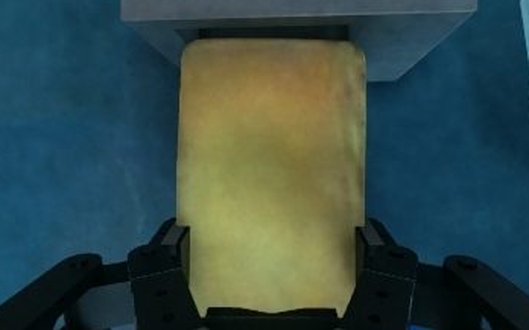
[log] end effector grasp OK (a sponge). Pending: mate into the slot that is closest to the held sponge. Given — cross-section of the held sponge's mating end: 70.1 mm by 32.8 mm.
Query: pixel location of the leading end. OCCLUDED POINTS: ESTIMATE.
(272, 52)
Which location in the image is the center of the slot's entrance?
(269, 42)
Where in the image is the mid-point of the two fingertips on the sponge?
(272, 229)
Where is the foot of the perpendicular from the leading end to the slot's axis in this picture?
(269, 53)
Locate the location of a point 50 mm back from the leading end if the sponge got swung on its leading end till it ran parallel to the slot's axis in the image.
(271, 172)
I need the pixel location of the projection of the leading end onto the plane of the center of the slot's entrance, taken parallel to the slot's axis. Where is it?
(272, 42)
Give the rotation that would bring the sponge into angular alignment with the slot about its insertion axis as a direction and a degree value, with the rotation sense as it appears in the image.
anticlockwise 3.7 deg
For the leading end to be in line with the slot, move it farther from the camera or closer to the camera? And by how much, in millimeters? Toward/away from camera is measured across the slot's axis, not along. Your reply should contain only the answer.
Farther, 0.4 mm
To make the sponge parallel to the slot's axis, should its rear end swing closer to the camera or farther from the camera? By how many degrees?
Farther, 2.8°
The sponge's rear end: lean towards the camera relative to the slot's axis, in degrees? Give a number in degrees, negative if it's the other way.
2.8
